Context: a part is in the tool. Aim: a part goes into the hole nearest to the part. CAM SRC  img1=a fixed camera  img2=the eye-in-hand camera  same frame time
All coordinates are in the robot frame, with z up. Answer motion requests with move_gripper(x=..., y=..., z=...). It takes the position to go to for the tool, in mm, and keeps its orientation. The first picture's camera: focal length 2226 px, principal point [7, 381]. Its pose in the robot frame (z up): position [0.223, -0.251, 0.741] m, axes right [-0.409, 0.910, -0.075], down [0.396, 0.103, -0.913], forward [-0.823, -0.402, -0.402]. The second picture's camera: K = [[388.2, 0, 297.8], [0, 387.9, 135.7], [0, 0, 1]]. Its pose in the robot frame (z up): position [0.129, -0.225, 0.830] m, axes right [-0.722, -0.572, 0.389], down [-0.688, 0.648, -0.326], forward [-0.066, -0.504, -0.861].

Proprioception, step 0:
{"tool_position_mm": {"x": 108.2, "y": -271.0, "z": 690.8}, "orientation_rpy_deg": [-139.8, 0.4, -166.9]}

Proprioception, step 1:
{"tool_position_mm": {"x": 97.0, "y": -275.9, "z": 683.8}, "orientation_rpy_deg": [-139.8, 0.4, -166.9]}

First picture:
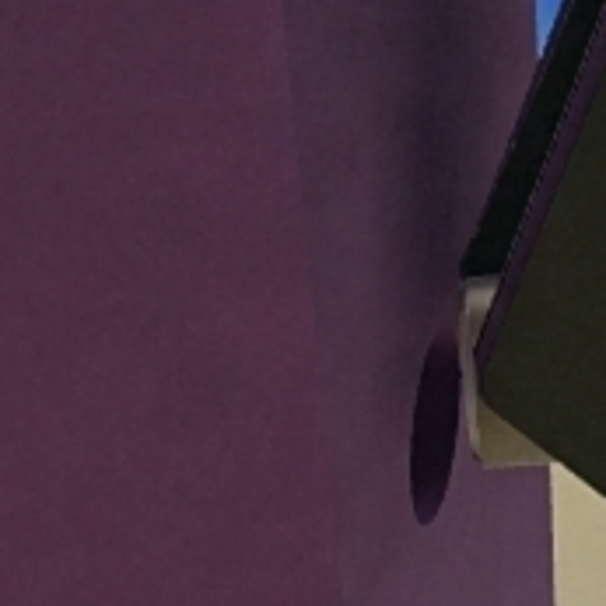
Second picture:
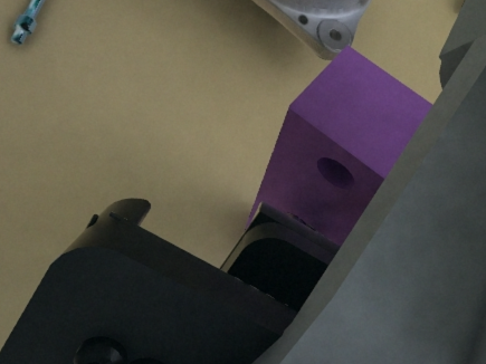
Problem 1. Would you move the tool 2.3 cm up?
move_gripper(x=97.0, y=-275.9, z=706.8)
